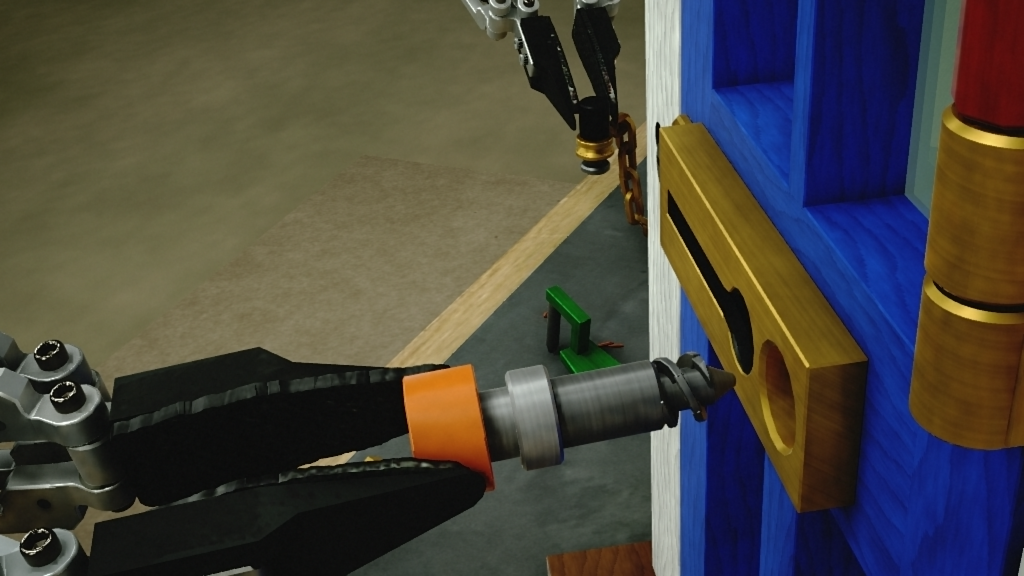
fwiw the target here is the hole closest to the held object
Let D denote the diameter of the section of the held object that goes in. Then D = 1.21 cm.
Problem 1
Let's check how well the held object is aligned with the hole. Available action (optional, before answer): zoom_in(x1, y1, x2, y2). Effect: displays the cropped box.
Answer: zoom_in(500, 140, 860, 500)
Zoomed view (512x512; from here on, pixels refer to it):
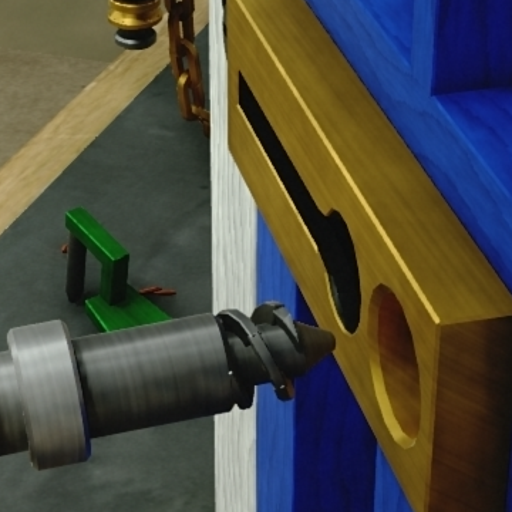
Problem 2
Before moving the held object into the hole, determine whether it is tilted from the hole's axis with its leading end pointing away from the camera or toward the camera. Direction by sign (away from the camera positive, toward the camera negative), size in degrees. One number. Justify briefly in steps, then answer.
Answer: Leading end at [334, 340]
30 mm back along its center line: [87, 387]
If it were straight, that would be at [86, 374]
The difference has a component of 1.2 px away from the camera
At about 0.92 px/mm, that's 1.2 / 0.92 = 1.3 mm
Its rear end leans asin(1.3 / 30) = 2° that way, so its leading end points toward the camera
Answer: -2
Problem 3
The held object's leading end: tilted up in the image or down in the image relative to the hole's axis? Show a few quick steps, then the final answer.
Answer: Leading end at [334, 340]
30 mm back along its center line: [87, 387]
If it were straight, that would be at [86, 374]
The difference has a component of 12.7 px down in the image
At about 8.52 px/mm, that's 12.7 / 8.52 = 1.5 mm
Its rear end leans asin(1.5 / 30) = 3° that way, so its leading end points up in the image
Answer: up
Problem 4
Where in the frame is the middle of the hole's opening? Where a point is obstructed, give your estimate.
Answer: [396, 365]
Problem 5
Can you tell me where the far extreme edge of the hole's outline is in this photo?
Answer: [375, 367]
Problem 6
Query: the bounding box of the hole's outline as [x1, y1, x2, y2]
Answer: [372, 292, 421, 439]
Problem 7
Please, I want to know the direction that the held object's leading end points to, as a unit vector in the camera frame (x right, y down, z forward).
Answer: [0.98, -0.18, 0.05]
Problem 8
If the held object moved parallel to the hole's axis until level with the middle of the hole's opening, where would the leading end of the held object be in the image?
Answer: [391, 332]
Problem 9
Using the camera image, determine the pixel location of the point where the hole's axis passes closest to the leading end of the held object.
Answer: [339, 373]
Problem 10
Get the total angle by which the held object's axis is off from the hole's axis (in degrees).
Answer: 4
